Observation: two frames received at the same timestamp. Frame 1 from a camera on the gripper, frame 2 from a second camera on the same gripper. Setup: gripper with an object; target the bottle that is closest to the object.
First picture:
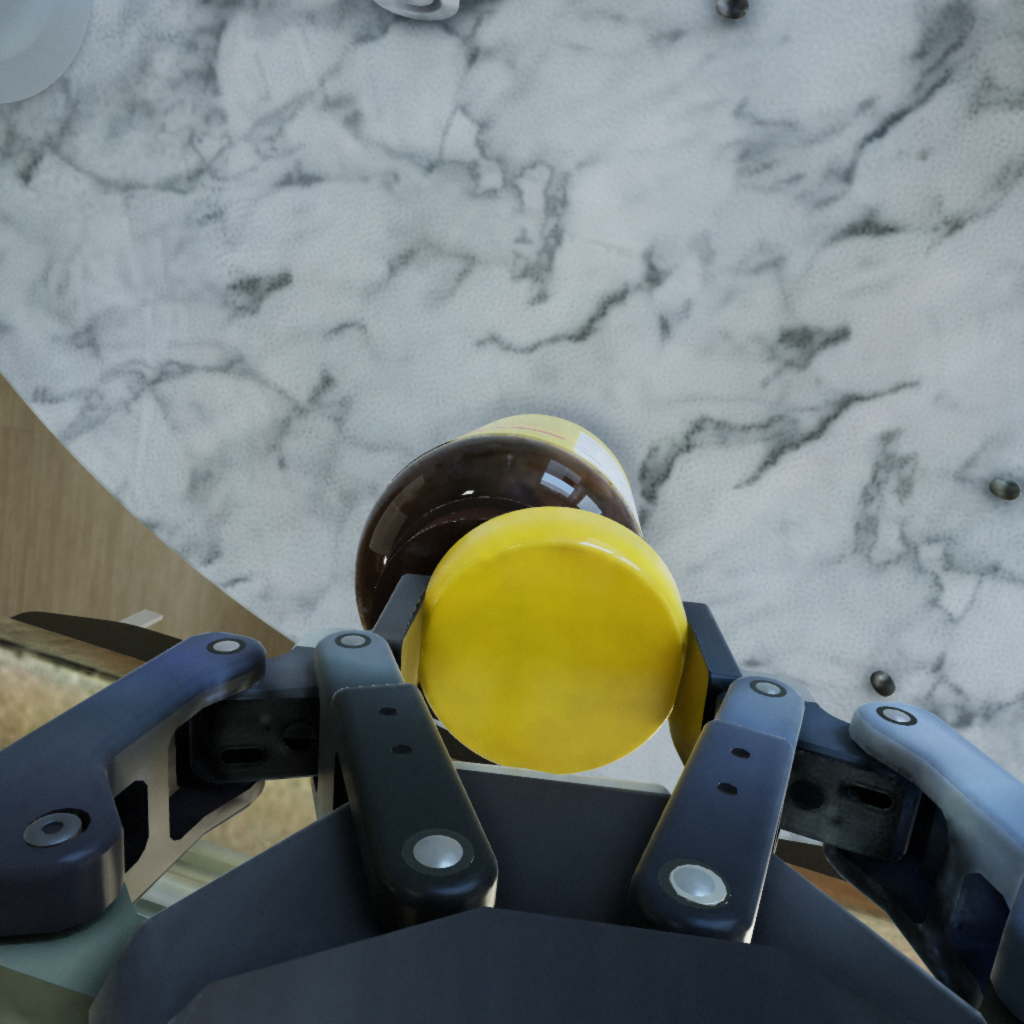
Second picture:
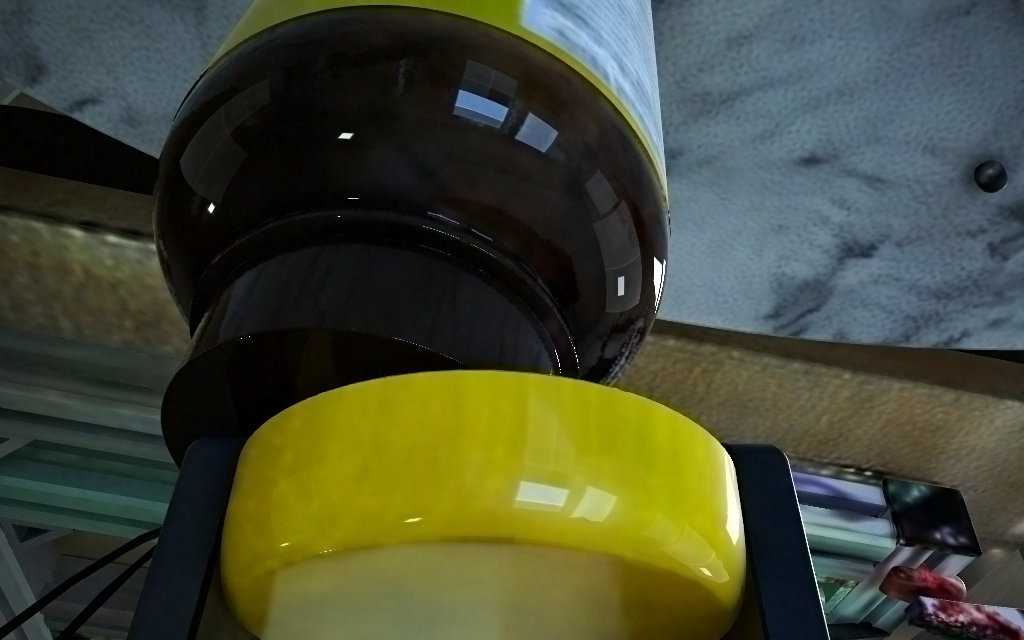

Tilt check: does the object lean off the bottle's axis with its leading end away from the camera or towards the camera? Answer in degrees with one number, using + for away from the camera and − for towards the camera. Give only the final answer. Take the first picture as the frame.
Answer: -8.3

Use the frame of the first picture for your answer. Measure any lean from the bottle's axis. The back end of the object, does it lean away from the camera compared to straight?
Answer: Yes

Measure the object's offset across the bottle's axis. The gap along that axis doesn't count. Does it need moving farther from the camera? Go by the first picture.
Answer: Yes.

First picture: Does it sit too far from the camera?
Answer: No.

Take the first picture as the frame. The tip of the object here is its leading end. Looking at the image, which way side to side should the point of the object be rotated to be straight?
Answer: Right

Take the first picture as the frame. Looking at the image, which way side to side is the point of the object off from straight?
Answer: Left

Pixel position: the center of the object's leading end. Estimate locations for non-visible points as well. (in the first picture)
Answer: (551, 630)

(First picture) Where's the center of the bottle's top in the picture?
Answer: (476, 627)

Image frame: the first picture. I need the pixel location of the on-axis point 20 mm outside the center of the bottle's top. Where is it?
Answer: (460, 657)

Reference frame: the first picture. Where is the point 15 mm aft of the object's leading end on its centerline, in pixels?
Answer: (550, 665)

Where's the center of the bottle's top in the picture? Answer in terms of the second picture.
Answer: (358, 467)

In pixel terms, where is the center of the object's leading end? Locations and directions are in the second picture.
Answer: (488, 497)

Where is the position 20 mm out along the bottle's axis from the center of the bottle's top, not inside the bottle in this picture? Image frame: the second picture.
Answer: (318, 621)

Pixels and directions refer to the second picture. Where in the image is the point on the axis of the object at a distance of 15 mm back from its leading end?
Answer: (483, 630)

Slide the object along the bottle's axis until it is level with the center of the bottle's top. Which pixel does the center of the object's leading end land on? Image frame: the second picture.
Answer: (492, 462)

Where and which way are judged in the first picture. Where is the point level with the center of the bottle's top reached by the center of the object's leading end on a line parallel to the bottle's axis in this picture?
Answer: (552, 622)

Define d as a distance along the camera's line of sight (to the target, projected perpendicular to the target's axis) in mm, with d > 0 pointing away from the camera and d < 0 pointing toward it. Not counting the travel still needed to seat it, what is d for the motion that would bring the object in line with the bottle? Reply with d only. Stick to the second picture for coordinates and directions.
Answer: 6

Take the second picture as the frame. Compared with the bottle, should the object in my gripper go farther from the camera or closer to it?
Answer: It should go farther from the camera.
